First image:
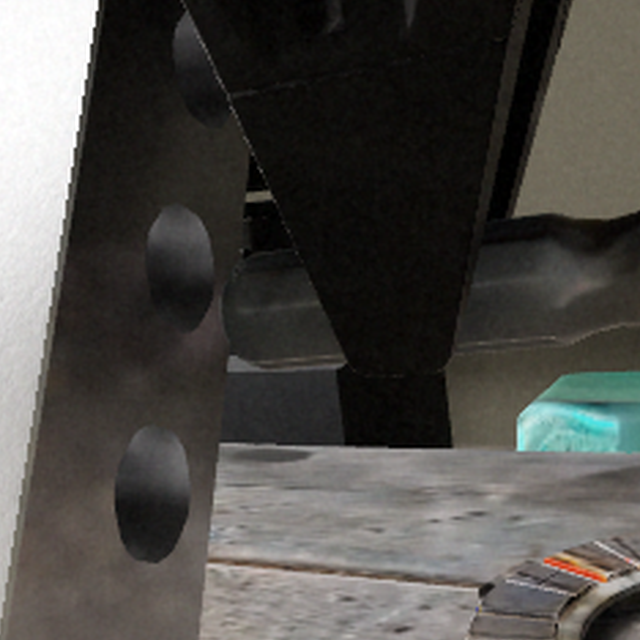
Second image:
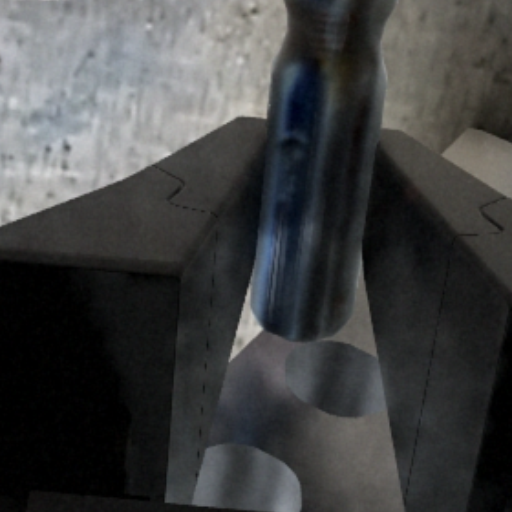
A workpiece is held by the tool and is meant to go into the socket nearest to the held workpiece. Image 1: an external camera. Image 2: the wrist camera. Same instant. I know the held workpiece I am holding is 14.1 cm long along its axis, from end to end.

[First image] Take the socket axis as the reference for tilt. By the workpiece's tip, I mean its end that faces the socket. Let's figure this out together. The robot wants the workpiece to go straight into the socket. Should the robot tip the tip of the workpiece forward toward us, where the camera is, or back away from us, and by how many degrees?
Back away from us, 6 degrees.
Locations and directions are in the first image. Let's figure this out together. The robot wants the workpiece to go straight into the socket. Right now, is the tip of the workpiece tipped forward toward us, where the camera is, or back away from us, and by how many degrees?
Forward toward us, 6 degrees.
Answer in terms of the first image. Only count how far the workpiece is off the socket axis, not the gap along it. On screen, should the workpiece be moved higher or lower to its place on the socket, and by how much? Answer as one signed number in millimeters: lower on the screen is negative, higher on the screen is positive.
+6.0 mm
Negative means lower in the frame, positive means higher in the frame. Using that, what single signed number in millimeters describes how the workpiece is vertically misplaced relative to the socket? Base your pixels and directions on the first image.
-6.0 mm
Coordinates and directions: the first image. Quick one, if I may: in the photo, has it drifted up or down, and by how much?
Down, 6.0 mm
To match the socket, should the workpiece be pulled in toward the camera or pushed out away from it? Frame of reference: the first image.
Pulled in
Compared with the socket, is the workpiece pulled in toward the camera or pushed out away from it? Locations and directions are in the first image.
Pushed out
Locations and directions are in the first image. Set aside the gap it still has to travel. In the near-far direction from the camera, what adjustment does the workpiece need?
Move it nearer the camera.
